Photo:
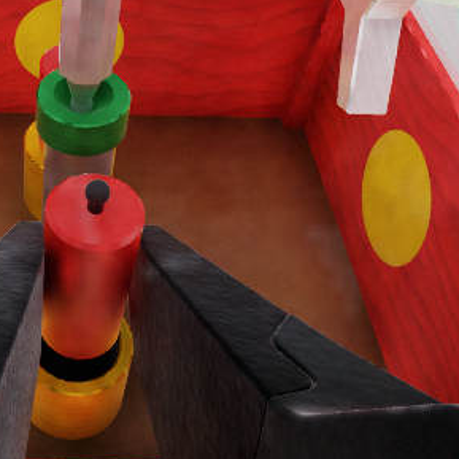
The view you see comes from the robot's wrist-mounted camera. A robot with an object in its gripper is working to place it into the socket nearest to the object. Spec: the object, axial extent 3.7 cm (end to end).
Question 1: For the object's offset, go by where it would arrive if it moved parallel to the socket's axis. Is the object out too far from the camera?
Yes
